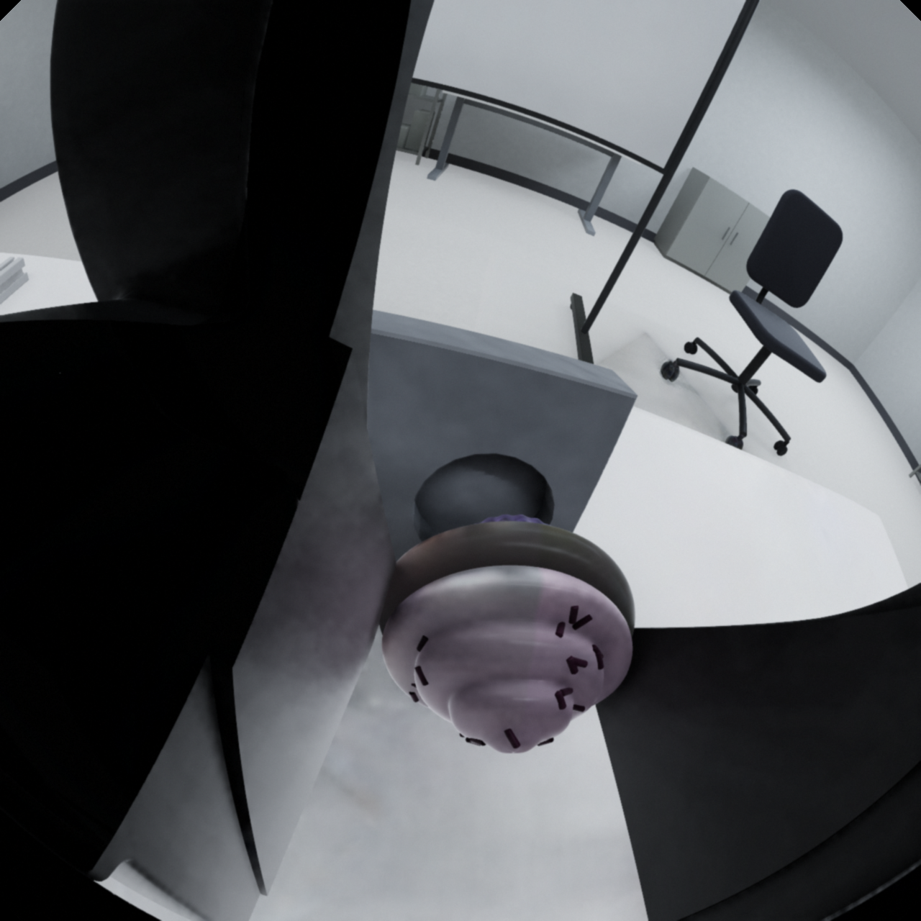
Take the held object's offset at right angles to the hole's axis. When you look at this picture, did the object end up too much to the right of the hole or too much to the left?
right

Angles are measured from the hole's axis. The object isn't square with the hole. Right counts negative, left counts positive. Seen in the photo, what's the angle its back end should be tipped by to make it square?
-5.7°

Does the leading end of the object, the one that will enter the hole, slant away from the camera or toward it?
away

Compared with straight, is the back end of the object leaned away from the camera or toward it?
Toward the camera

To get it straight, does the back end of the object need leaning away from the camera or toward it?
Away from the camera
